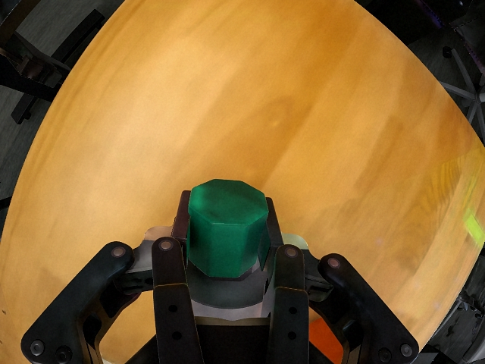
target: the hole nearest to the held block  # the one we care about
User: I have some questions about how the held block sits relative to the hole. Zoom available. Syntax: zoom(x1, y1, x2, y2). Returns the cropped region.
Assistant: zoom(140, 170, 290, 320)
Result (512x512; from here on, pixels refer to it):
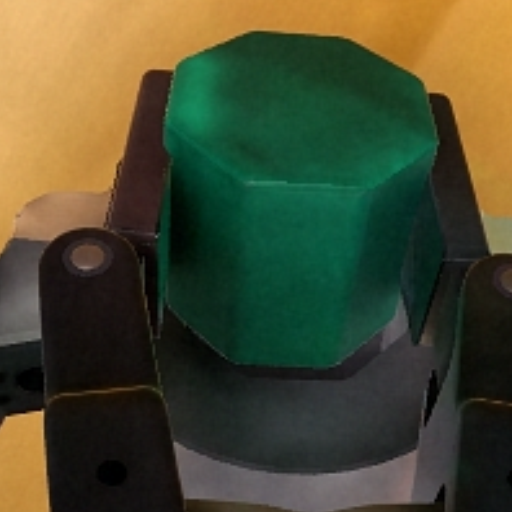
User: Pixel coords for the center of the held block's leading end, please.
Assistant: [281, 280]
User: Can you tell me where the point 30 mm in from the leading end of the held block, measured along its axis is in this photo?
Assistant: [297, 140]
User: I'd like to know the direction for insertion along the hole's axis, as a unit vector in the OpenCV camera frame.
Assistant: [-0.12, 0.86, 0.49]
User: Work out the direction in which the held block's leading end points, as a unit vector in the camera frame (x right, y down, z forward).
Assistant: [-0.13, 0.85, 0.50]
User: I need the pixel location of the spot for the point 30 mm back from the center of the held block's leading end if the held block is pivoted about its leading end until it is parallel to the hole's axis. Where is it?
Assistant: [295, 138]
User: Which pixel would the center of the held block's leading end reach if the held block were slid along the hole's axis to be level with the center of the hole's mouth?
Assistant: [279, 296]
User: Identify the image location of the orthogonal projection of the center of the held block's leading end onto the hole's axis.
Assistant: [295, 275]
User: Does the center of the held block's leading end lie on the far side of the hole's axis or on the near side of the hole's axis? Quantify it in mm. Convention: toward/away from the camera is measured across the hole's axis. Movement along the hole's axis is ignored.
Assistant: Near side, 1.6 mm
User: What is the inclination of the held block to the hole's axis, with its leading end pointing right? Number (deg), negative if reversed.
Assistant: -1
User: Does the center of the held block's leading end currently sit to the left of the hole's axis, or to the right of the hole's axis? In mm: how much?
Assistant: Left, 2.3 mm
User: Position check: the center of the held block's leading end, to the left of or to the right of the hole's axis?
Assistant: Left
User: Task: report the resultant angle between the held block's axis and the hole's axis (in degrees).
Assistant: 1°
